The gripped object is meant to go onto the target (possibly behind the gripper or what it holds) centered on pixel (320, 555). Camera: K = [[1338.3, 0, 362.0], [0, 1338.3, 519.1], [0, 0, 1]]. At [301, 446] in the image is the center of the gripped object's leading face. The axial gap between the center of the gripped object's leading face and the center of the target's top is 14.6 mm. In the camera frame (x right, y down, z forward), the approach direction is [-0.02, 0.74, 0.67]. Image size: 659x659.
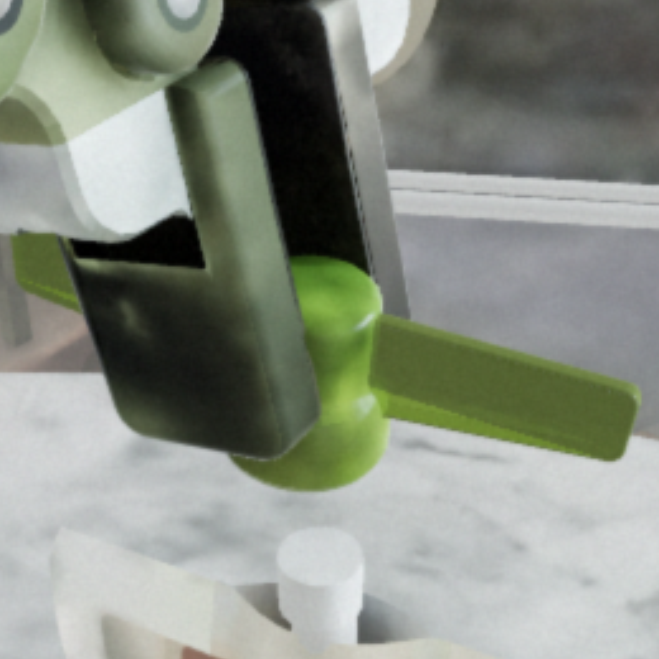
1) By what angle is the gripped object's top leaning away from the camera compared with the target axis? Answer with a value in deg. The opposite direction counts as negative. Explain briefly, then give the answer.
If it were straight, the gripped object would be seen about 51° from end-on
It's seen about 48° from end-on
Its top leans 51 - 48 = 3° toward the camera, so its leading end points away from the camera
So: -3

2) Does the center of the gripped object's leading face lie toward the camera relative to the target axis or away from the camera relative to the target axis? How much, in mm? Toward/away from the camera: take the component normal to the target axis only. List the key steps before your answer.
Leading end at [301, 446], target at [320, 555]
Gap along the axis ≈ 14.6 mm
Pushed straight on, it lands at [303, 546]
Its miss has a component of 9.7 px away from the camera
Scale that way ≈ 6.04 px/mm
Offset = 9.7 / 6.04 = 1.6 mm
So: 1.6 mm away
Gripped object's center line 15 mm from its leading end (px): [310, 334]
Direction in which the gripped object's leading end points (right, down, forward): [-0.09, 0.70, 0.71]
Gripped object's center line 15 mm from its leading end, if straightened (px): [299, 329]
